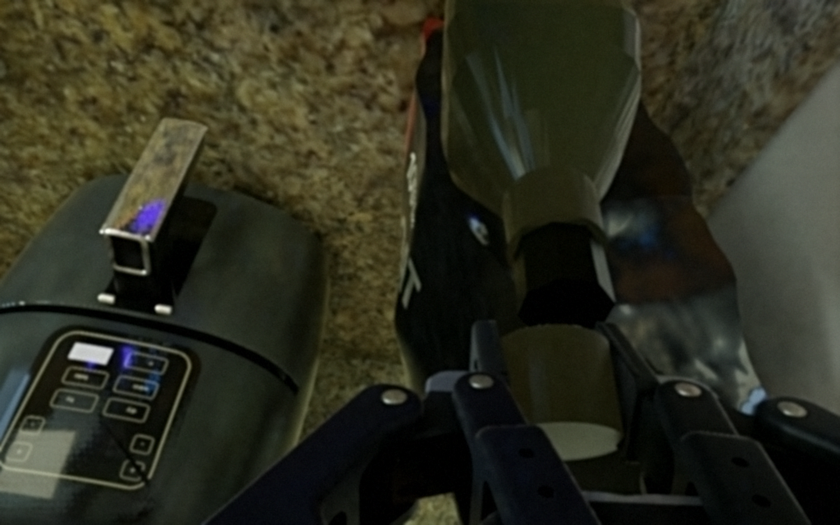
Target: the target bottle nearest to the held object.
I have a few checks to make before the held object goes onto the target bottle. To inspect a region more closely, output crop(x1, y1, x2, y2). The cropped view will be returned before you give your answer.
crop(410, 235, 700, 525)
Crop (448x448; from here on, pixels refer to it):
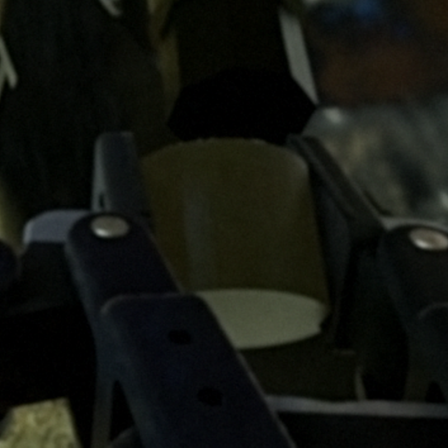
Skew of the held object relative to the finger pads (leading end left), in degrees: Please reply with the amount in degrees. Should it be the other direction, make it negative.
0
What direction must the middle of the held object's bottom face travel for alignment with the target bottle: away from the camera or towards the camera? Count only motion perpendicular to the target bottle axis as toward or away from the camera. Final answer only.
towards
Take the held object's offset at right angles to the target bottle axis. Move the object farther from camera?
No
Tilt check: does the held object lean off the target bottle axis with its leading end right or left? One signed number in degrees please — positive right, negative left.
1
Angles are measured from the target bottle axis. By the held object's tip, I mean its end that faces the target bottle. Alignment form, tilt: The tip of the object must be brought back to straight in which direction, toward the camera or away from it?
The tip must be brought back 9° away from the camera.
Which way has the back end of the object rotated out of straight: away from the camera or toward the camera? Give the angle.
Away from the camera, 9°
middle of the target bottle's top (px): x=240, y=116
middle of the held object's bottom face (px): x=214, y=178
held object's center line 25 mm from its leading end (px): x=228, y=318
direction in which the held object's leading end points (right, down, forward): [0.04, -0.83, 0.56]
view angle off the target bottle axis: 52°
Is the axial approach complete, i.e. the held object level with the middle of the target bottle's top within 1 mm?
no
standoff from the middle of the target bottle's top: 9.3 mm
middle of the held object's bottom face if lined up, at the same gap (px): x=247, y=158
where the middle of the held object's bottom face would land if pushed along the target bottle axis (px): x=209, y=136
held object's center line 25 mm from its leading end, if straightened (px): x=230, y=309
